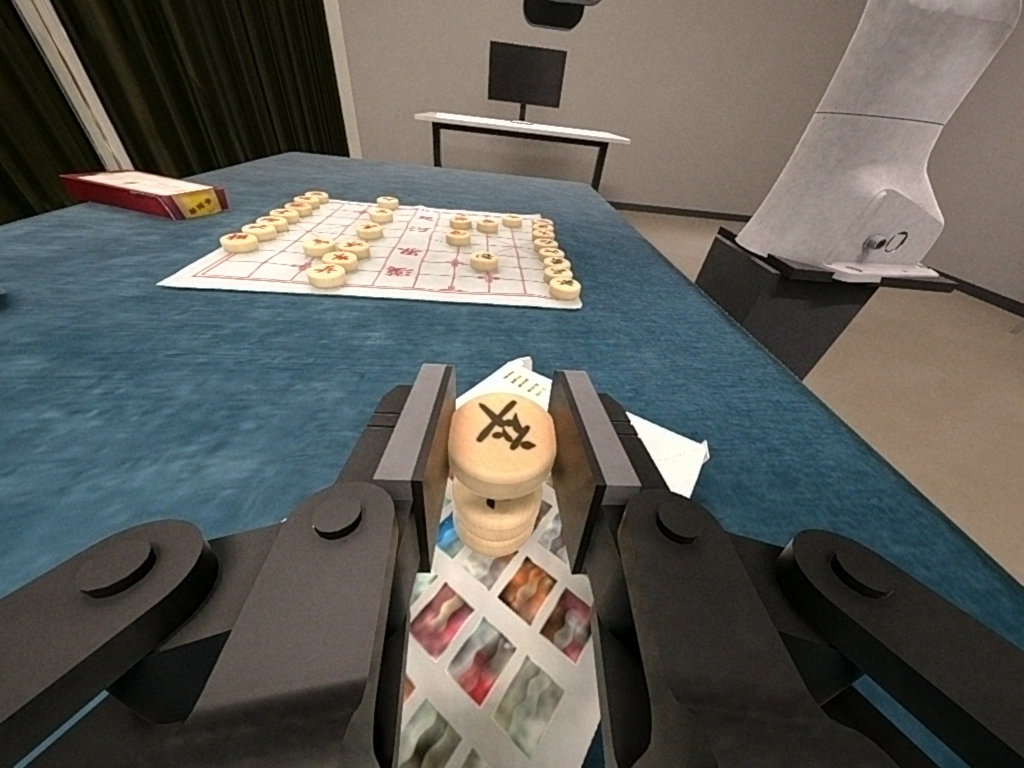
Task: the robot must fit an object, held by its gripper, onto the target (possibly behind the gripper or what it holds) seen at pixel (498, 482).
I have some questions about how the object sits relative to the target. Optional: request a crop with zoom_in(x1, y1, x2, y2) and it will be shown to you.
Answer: zoom_in(410, 370, 610, 570)
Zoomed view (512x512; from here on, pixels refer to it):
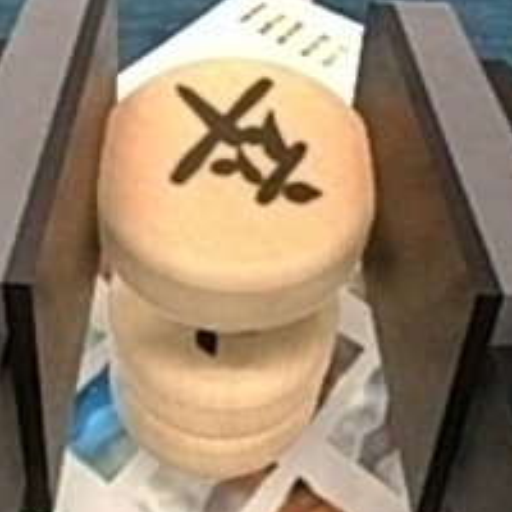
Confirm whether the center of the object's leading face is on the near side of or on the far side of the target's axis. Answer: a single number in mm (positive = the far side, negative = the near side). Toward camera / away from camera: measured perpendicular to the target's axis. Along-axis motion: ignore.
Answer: -2.8
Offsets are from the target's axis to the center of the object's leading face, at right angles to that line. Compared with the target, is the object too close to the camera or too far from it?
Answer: Too close
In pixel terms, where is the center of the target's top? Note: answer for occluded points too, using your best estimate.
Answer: (226, 286)
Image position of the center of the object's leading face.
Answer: (232, 214)
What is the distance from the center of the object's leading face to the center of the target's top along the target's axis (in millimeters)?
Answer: 15.8
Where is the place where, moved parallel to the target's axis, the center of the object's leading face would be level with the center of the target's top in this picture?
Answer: (221, 308)
